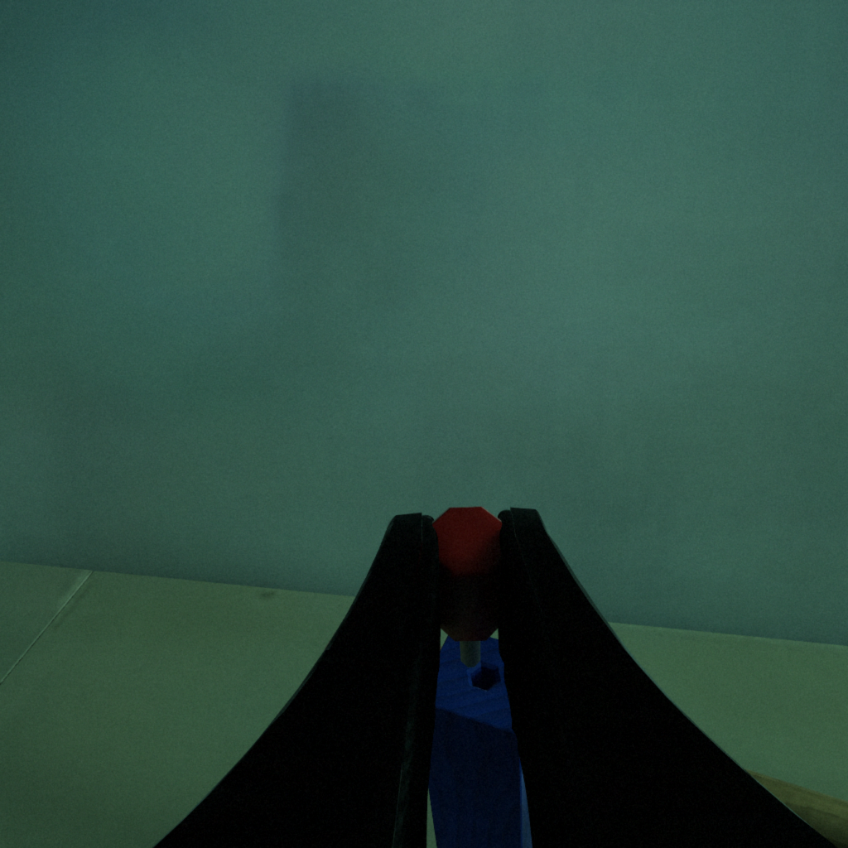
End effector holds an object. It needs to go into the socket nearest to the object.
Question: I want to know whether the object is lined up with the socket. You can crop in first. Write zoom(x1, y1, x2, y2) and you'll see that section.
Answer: zoom(360, 520, 680, 840)
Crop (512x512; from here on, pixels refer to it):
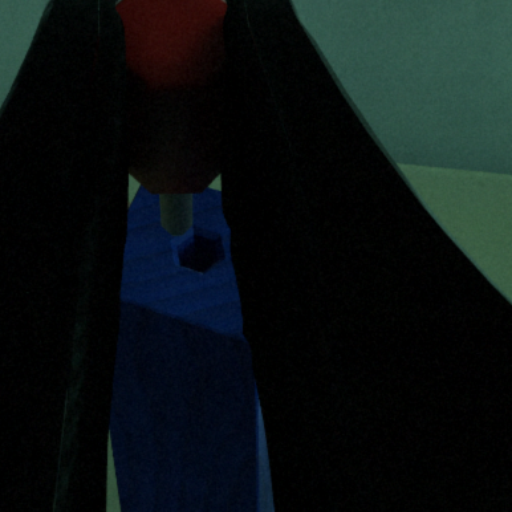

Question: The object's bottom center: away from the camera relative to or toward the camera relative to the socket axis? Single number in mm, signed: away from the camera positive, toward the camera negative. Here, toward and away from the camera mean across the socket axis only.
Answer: -6.5

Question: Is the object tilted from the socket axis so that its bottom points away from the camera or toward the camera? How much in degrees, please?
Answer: Away, 16°

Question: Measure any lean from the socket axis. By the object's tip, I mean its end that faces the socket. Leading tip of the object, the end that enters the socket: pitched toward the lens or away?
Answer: Away

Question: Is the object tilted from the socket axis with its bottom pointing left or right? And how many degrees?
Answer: Left, 1°
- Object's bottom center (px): (176, 228)
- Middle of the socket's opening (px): (198, 249)
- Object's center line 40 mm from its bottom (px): (172, 70)
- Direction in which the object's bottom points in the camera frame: [0.06, 0.66, 0.75]
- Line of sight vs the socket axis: 37°

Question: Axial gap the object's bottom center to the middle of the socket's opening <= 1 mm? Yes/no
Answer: No
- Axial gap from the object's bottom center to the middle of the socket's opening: 13.0 mm
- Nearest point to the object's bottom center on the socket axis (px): (194, 187)
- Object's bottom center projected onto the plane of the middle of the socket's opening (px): (181, 290)
